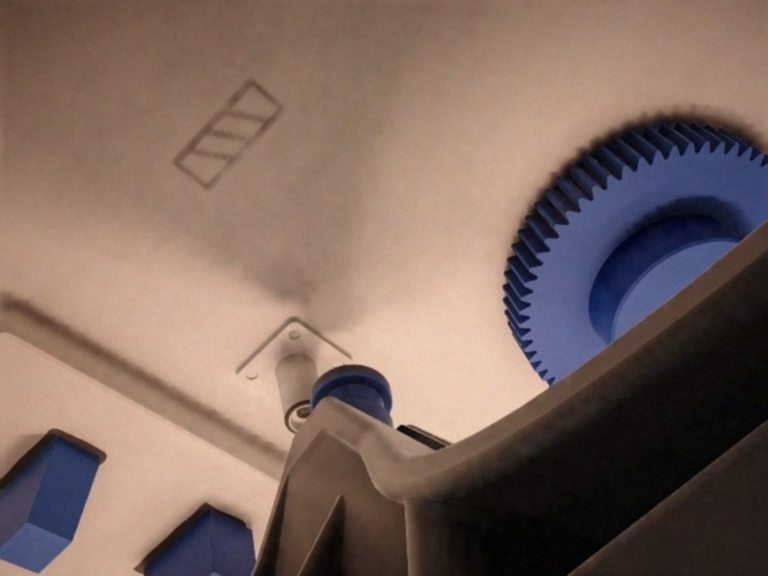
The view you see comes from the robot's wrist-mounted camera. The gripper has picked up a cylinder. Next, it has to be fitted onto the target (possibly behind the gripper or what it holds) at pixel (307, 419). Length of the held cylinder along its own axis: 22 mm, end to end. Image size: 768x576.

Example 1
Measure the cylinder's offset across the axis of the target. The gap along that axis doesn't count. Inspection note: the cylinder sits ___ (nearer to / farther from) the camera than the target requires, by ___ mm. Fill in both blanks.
Nearer to, 5 mm
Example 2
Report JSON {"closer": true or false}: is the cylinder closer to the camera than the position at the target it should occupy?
{"closer": true}
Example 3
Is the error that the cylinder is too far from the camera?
No
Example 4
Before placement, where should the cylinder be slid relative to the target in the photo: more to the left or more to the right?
It should be slid more to the left.
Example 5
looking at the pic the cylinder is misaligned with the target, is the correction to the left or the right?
to the left
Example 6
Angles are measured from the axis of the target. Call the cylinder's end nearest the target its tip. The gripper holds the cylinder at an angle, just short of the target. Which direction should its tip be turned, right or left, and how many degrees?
Left, 7 degrees
